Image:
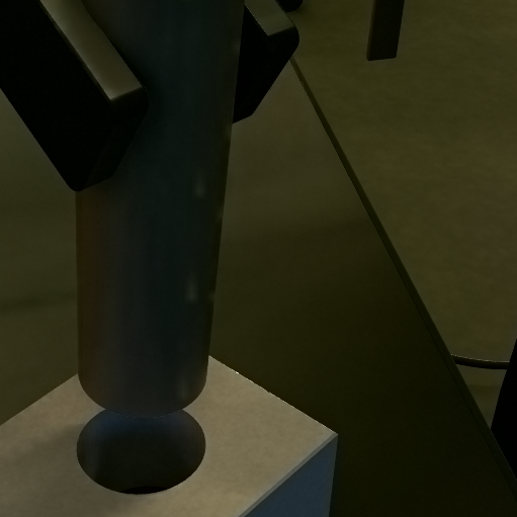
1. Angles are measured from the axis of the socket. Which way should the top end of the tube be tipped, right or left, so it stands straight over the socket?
It should be tipped left.

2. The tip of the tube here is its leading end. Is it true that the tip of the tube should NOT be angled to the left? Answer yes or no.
yes

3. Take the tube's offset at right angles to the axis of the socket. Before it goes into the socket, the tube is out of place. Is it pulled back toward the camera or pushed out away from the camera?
Pushed out

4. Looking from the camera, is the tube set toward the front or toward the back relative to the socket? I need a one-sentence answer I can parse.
It is set toward the back.

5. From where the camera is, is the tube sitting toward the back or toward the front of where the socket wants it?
back

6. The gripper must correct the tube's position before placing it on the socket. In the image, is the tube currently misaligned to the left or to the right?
To the right
